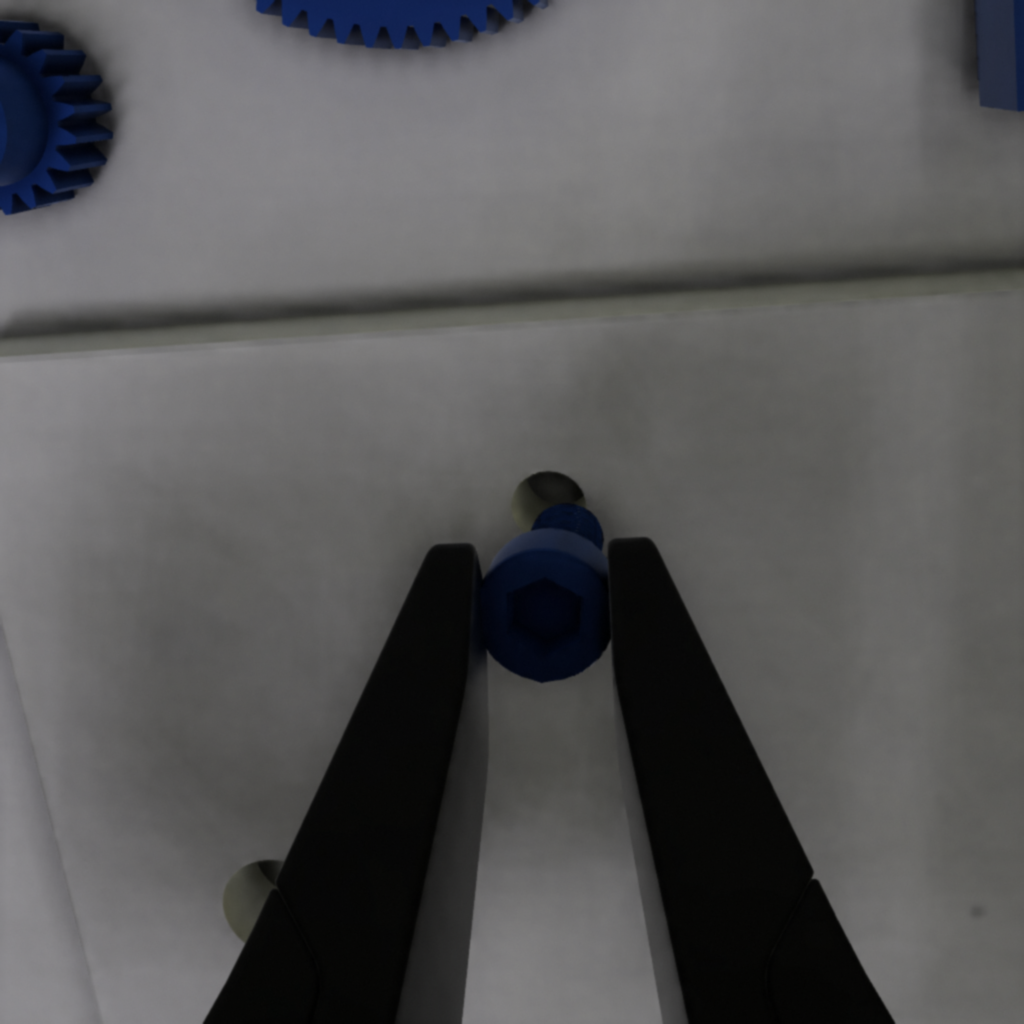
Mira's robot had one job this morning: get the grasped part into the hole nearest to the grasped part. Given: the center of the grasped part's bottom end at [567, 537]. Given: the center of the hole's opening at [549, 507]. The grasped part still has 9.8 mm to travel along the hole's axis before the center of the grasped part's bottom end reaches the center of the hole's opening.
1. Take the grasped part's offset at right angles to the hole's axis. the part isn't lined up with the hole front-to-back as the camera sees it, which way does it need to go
back, away from the camera

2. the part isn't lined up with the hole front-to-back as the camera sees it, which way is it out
forward, toward the camera

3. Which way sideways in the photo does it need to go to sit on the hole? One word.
left

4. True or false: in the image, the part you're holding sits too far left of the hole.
False

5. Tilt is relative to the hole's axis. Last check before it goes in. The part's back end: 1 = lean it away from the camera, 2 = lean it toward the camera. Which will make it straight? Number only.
1

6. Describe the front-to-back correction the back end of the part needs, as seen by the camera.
Leaning away from the camera

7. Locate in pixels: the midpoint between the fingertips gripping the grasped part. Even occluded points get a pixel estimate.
[532, 567]

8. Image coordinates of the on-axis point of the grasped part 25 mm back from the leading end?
[546, 606]

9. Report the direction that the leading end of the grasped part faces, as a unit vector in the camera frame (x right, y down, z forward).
[0.12, -0.24, 0.96]

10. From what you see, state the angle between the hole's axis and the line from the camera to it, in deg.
21 degrees

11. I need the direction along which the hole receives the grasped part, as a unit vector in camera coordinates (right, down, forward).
[0.13, -0.34, 0.93]

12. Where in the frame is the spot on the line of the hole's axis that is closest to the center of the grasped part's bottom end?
[540, 536]

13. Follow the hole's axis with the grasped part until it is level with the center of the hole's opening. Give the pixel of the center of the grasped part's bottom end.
[574, 508]
